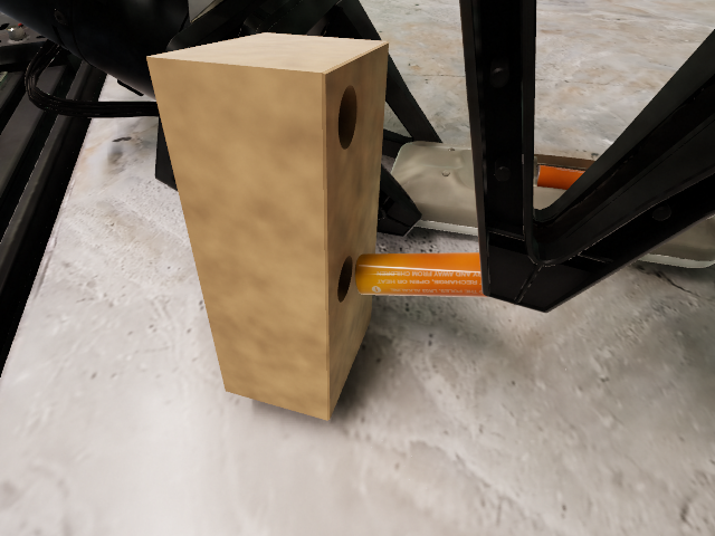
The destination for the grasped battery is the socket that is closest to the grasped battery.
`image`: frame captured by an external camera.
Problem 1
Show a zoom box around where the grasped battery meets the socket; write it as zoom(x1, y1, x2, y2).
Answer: zoom(320, 170, 520, 370)
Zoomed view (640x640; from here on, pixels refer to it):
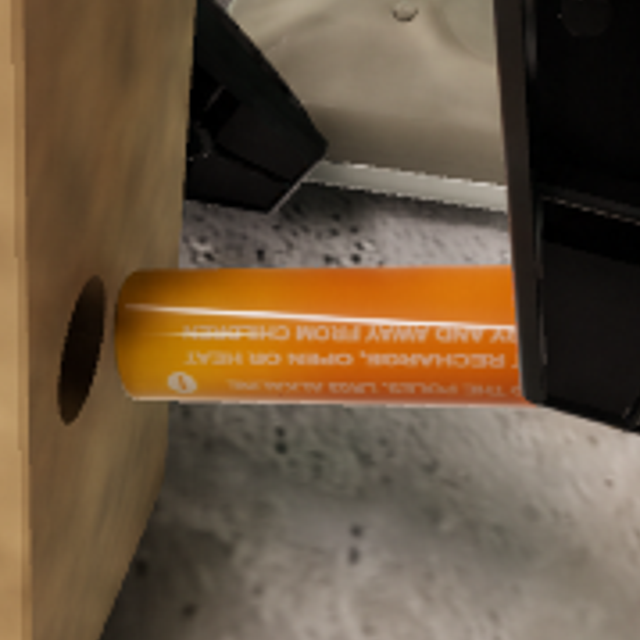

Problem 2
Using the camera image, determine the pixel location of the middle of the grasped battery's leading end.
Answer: (129, 334)

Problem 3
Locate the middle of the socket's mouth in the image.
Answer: (82, 349)

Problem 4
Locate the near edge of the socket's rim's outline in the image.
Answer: (63, 346)

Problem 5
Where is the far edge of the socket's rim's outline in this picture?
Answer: (100, 352)

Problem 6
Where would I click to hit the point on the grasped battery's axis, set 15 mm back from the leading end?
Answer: (316, 335)

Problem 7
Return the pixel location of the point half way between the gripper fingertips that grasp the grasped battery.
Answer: (619, 341)

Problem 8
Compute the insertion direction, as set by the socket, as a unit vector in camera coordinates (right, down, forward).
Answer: [-0.96, -0.19, 0.22]

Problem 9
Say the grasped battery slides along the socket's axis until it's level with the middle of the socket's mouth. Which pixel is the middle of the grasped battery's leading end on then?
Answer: (93, 327)

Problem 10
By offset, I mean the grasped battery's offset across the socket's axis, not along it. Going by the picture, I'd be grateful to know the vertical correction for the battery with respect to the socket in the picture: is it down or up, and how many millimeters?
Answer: Down, 1.9 mm

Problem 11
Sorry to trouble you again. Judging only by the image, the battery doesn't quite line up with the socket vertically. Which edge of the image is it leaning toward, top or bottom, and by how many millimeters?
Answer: Top, 1.9 mm

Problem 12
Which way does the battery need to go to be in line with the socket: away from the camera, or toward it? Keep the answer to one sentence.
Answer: It needs to go toward the camera.

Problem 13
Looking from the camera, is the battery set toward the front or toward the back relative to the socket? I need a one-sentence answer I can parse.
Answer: It is set toward the back.

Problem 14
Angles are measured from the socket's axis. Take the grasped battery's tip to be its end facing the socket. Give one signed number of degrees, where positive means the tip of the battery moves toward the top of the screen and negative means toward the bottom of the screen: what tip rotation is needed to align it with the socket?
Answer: 10

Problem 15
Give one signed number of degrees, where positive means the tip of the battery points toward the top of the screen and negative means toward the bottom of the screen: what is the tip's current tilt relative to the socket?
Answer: -10

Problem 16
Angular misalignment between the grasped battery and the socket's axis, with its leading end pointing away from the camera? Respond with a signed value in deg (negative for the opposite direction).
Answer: 8

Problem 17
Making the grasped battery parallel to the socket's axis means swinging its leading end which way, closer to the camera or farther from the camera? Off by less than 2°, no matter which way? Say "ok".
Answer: closer
